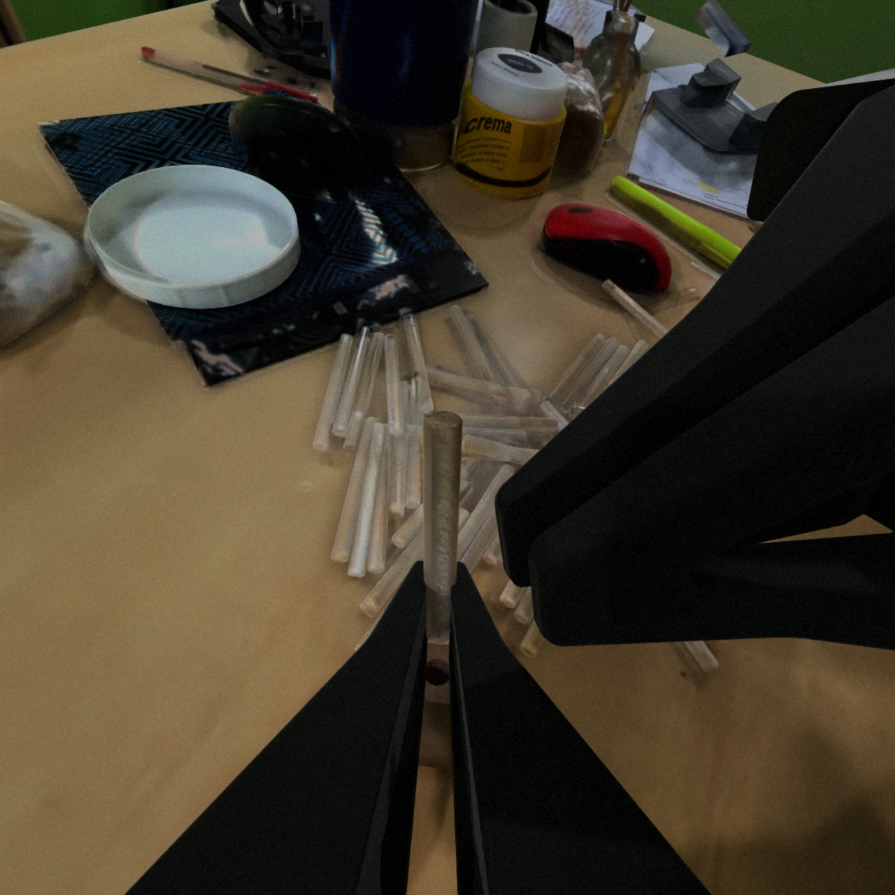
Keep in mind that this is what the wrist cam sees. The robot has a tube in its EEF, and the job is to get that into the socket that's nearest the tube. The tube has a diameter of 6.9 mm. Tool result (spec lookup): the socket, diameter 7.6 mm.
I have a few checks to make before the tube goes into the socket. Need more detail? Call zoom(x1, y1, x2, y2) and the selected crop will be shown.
zoom(310, 520, 580, 790)
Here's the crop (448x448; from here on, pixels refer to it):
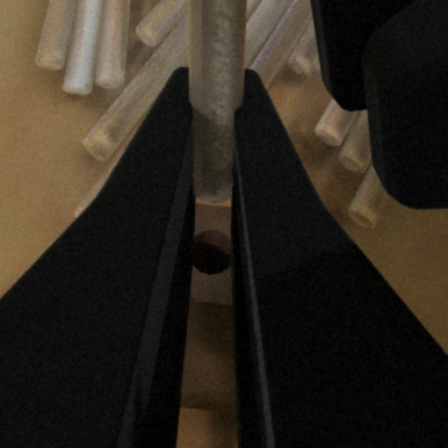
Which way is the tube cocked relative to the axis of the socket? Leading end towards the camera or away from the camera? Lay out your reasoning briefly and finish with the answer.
Leading end at (214, 183)
30 mm back along its center line: (217, 11)
If it were straight, that would be at (220, 22)
The difference has a component of 11.4 px away from the camera
At about 6.03 px/mm, that's 11.4 / 6.03 = 1.9 mm
Its back end leans asin(1.9 / 30) = 4° that way, so its leading end points towards the camera
Answer: Towards
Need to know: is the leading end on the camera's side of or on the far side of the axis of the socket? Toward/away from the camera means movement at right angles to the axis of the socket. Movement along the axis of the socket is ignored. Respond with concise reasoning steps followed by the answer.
Leading end at (214, 183), socket at (211, 251)
Gap along the axis ≈ 26.4 mm
Pushed straight in, it lands at (211, 288)
Its miss has a component of 36.7 px towards the camera
Scale that way ≈ 6.17 px/mm
Offset = 36.7 / 6.17 = 5.9 mm
Answer: Camera's side
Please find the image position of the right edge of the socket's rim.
(235, 252)
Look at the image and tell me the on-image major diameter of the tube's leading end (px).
50 px
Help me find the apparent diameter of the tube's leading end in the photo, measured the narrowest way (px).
42 px
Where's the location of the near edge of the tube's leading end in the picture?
(214, 205)
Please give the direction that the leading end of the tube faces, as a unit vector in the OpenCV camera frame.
[-0.02, 0.87, 0.49]
